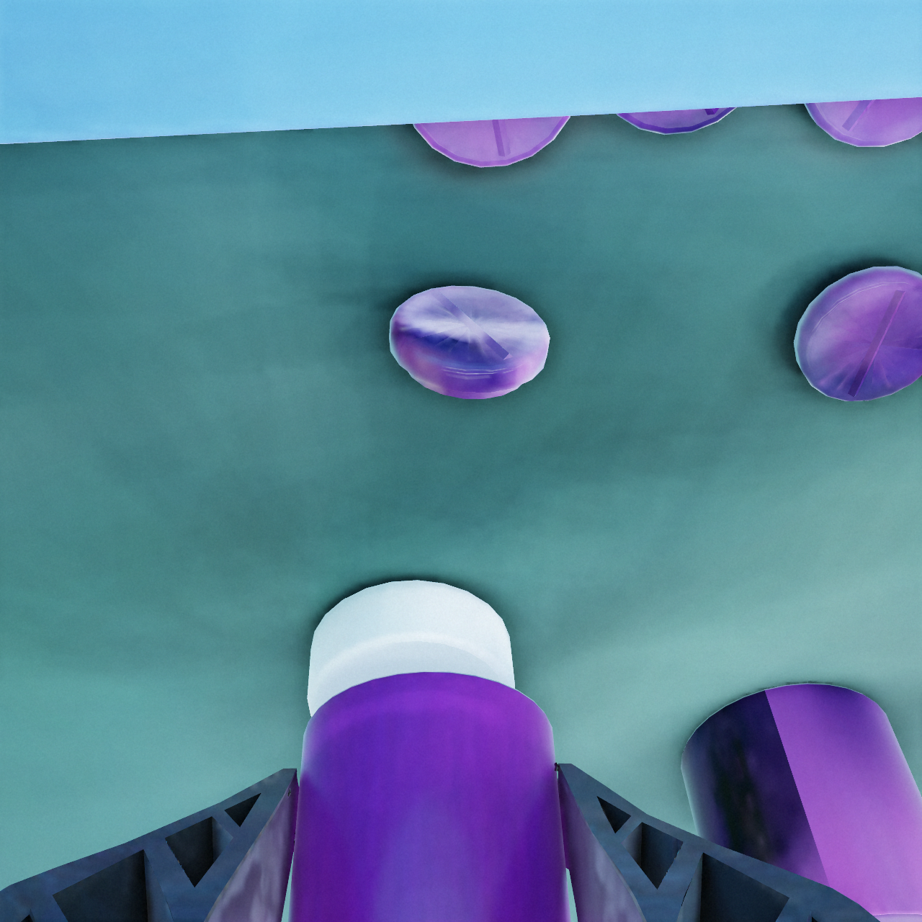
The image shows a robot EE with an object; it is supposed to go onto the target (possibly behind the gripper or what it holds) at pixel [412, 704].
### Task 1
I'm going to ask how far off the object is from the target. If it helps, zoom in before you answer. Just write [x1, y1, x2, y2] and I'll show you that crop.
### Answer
[270, 430, 730, 890]
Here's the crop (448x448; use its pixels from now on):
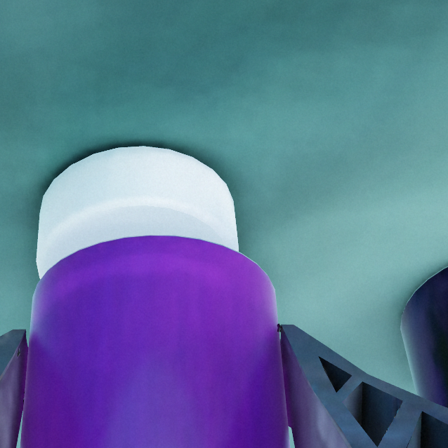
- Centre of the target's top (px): [138, 266]
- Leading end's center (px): [154, 302]
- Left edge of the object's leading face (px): [32, 304]
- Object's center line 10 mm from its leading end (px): [155, 385]
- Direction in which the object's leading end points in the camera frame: [-0.03, -0.71, 0.71]
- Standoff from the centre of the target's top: 2.7 mm
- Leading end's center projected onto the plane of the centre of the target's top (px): [154, 282]
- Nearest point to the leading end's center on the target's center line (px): [139, 286]

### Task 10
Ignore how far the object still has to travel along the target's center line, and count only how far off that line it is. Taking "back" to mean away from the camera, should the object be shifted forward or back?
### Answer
forward

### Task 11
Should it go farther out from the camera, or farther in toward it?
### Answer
Farther in toward the camera, 3.0 mm.

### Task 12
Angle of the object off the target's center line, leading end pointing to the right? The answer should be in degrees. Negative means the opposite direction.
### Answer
1

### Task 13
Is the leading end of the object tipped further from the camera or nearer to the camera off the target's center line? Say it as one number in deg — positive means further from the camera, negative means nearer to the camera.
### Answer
-6

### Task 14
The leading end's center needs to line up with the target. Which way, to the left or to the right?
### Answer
Left
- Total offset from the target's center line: 3.4 mm
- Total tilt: 6 degrees
